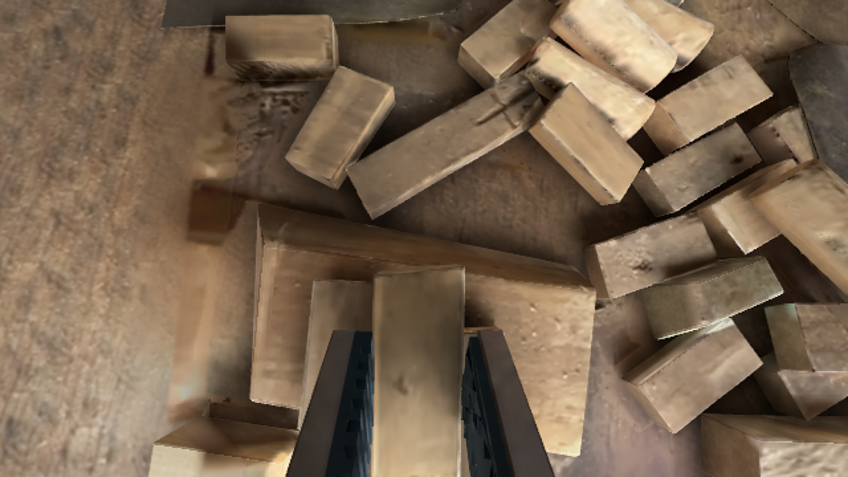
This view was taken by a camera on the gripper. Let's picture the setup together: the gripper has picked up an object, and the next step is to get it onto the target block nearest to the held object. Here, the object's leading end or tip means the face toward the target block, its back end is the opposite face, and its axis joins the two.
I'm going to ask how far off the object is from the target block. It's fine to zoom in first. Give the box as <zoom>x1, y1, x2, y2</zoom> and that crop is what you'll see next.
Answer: <zoom>260, 147, 590, 477</zoom>
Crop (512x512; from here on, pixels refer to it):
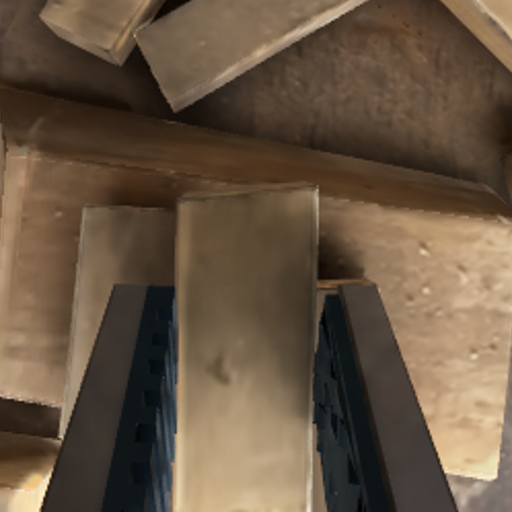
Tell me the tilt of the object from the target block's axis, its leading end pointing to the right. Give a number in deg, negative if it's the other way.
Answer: -1
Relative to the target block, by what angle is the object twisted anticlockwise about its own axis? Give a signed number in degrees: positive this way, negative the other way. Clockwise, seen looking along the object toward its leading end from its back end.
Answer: 2
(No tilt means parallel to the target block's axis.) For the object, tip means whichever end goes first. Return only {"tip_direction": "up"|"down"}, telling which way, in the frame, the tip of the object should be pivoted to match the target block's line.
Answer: {"tip_direction": "down"}
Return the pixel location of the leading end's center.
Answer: [243, 326]
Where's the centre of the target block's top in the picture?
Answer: [133, 321]
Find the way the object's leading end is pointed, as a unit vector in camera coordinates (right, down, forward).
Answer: [-0.04, 0.02, 1.00]
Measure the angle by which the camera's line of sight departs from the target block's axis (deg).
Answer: 16°
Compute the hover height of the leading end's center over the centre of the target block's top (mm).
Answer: 5.6 mm
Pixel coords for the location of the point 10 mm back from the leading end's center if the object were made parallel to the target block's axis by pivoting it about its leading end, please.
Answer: [243, 338]
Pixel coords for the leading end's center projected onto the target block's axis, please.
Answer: [126, 326]
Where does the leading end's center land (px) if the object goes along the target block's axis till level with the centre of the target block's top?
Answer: [243, 320]
